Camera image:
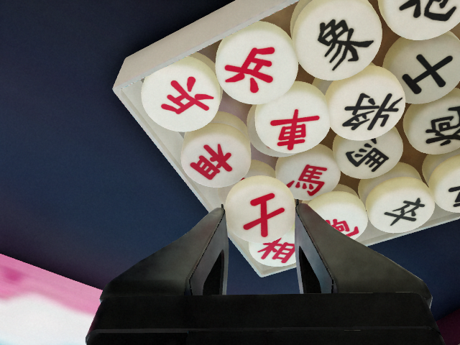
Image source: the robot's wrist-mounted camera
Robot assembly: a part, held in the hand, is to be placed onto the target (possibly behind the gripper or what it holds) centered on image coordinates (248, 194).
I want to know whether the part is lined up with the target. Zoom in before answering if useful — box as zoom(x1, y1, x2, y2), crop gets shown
zoom(200, 120, 340, 260)
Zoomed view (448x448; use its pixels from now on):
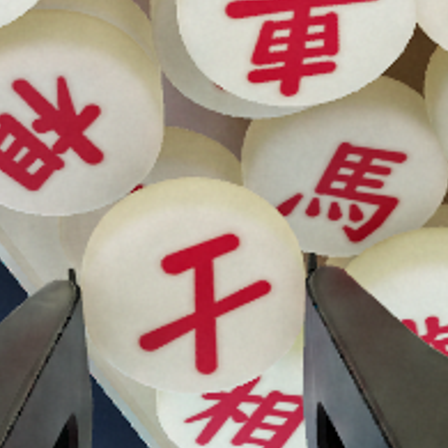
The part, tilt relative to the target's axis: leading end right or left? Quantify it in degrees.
0 deg
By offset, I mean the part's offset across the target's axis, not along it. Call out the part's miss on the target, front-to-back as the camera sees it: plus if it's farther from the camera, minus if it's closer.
-9.4 mm
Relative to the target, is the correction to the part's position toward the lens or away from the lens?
Away from the lens
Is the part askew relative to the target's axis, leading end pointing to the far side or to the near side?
far side
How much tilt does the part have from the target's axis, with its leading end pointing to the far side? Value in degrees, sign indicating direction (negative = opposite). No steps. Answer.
+12
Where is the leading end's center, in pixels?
[191, 266]
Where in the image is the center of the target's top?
[156, 239]
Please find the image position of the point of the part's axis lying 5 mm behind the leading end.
[193, 289]
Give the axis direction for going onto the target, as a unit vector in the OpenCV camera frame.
[0.02, -0.65, 0.76]
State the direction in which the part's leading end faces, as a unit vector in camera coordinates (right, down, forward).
[0.03, -0.48, 0.88]
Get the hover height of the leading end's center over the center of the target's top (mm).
14.8
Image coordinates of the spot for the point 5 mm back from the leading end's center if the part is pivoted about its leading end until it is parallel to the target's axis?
[193, 296]
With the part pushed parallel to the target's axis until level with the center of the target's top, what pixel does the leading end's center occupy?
[187, 185]
